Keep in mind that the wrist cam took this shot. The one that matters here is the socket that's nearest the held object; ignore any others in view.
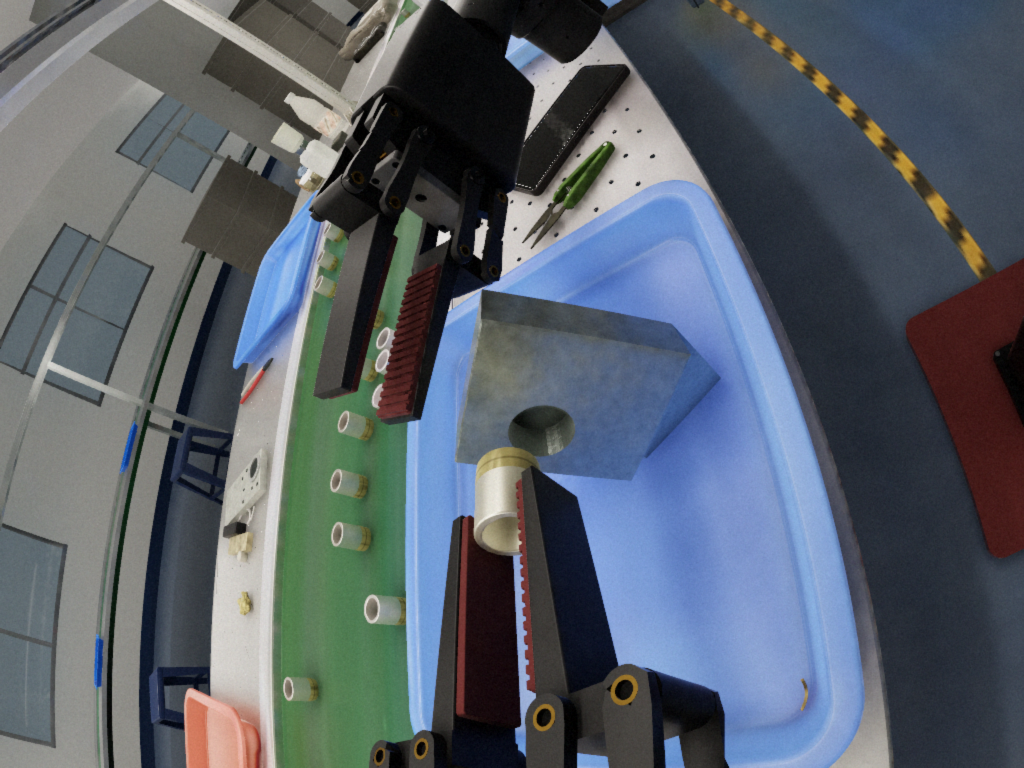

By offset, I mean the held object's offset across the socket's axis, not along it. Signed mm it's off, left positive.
14 mm

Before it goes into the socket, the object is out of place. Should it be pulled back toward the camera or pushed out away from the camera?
Pushed out

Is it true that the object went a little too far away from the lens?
No

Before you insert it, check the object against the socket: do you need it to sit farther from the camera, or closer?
Farther
